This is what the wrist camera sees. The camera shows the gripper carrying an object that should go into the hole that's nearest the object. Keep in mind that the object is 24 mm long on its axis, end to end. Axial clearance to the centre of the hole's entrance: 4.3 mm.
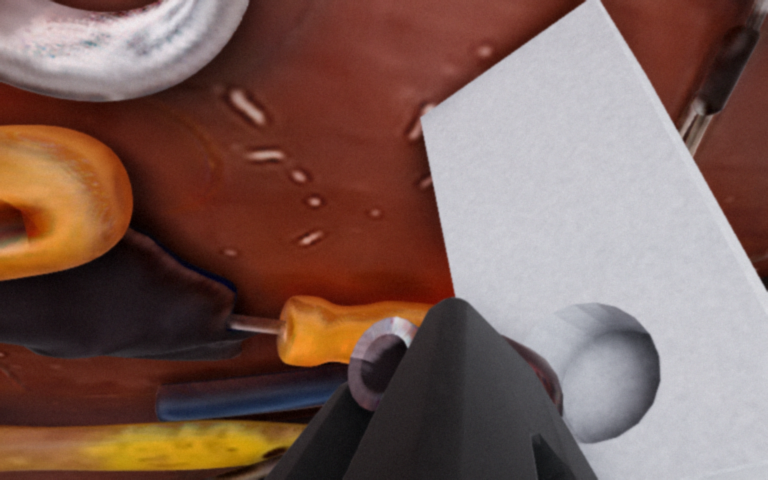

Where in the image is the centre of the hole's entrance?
(581, 370)
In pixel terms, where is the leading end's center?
(507, 406)
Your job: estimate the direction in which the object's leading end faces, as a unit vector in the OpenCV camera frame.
[0.64, 0.38, 0.66]
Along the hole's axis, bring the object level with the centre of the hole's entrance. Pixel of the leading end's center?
(523, 411)
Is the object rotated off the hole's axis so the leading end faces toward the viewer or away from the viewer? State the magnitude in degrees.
Away, 1 degree
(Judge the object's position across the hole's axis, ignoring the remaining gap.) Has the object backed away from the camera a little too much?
Yes
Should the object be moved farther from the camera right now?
No
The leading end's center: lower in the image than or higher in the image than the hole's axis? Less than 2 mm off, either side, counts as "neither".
Lower
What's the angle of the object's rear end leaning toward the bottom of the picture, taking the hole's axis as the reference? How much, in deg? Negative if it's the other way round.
-1
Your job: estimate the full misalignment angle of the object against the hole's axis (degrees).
2 degrees
